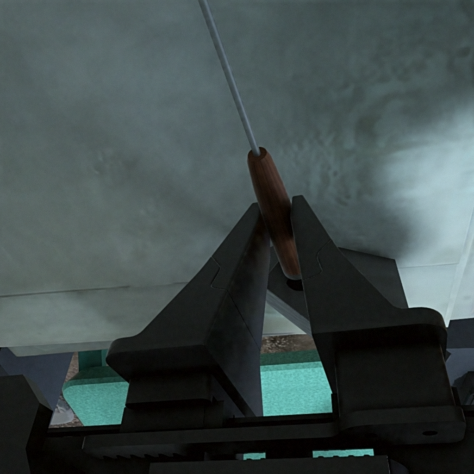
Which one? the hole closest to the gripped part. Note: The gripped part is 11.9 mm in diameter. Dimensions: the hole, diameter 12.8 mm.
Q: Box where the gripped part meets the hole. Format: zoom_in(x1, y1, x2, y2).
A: zoom_in(260, 200, 370, 310)
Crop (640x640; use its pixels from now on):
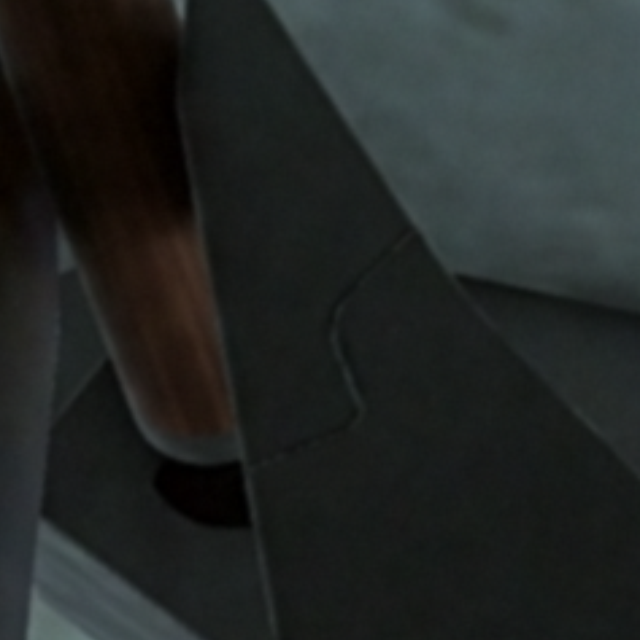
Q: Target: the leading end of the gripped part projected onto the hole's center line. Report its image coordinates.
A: (228, 425)
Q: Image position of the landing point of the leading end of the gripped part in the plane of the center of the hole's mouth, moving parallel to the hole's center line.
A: (220, 423)
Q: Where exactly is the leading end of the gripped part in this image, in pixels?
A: (219, 405)
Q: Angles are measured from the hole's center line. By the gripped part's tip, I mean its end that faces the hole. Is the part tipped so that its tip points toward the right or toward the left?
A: Its tip points toward the right.
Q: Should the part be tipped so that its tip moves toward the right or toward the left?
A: Its tip should move toward the left.
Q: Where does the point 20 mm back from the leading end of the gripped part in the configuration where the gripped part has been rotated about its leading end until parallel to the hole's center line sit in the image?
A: (218, 329)
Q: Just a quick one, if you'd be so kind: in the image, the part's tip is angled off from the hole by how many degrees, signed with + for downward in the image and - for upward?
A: +16°
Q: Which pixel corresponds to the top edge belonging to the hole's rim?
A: (224, 359)
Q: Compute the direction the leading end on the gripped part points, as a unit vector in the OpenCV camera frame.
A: [0.28, 0.56, 0.78]
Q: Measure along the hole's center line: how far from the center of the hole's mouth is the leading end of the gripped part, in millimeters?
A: Can't tell exactly when looking along the axis: about 0 to 19 mm. A look from the side would help.
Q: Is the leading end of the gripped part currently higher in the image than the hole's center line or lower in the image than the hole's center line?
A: Higher
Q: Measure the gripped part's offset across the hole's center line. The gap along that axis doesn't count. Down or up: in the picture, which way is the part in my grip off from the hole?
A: up
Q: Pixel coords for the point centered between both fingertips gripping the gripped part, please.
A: (131, 25)
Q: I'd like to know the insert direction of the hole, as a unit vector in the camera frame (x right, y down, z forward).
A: [0.12, 0.31, 0.94]
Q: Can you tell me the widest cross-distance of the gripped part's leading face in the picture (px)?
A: 158
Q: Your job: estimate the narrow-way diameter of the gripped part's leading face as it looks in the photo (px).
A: 133
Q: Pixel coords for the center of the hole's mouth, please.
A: (228, 443)
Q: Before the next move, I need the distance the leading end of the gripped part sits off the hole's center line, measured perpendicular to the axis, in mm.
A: 2
